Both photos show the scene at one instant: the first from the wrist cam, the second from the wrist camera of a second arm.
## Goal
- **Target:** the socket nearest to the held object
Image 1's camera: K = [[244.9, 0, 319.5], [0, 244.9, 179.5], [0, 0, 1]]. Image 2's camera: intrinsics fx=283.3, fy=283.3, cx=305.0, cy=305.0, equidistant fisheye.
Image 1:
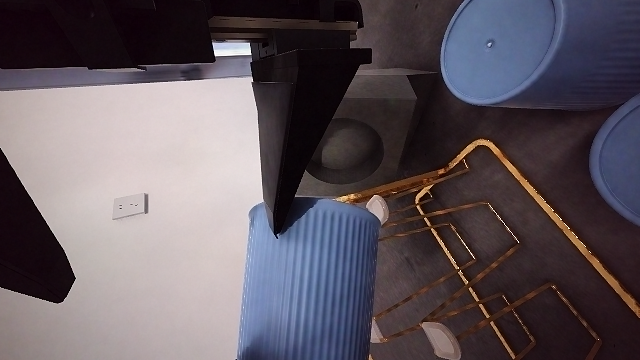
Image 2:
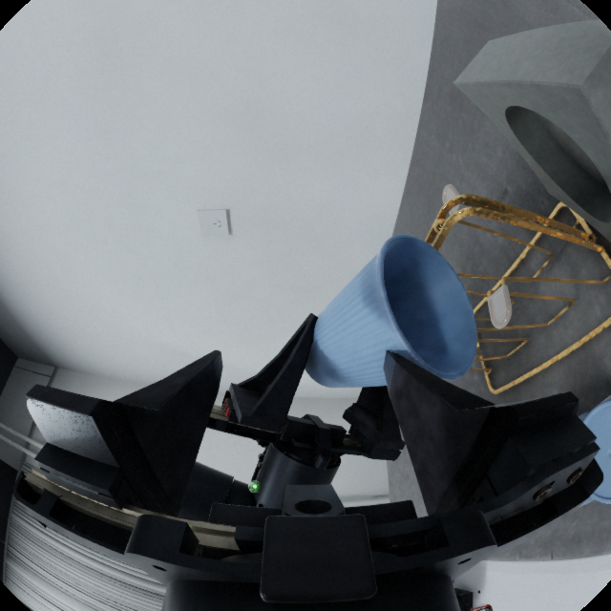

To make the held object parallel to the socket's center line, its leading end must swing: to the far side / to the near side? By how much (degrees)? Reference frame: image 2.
12 degrees to the far side
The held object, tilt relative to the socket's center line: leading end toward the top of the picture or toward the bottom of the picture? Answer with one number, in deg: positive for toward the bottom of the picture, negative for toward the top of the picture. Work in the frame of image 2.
11
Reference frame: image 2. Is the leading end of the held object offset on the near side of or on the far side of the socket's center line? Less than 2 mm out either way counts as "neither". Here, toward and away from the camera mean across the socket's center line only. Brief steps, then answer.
Image 2: leading end at x=437, y=301, socket at x=560, y=164
Image 1: leading end at x=314, y=223, socket at x=340, y=155
Let g be the gap along the axis, d the offset away from image 2's camera, and s the offset downward in image 2
s ≈ 5.3 mm
In image 2 it looks 92.8 mm out along the axis: 0.95 g + 0.31 d = 92.8
In image 1 it looks -17.4 mm across the axis (right is positive): 0.58 d + 0.82 s = -17.4
Solving: g = 109.9 mm, d = -37.5 mm
So: Near side
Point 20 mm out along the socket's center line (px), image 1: x=341, y=168
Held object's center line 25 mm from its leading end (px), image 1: x=311, y=263
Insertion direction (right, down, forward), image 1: [0.05, -0.71, 0.70]
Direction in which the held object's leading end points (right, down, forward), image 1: [0.08, -0.88, 0.47]
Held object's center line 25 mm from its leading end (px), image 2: x=404, y=317
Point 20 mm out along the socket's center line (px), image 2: x=541, y=185
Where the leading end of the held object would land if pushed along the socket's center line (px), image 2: x=581, y=155
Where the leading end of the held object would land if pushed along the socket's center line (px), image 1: x=322, y=128
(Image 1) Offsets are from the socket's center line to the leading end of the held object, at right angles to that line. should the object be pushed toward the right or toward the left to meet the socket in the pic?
toward the right
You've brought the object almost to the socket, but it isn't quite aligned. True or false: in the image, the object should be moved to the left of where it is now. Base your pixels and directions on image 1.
False
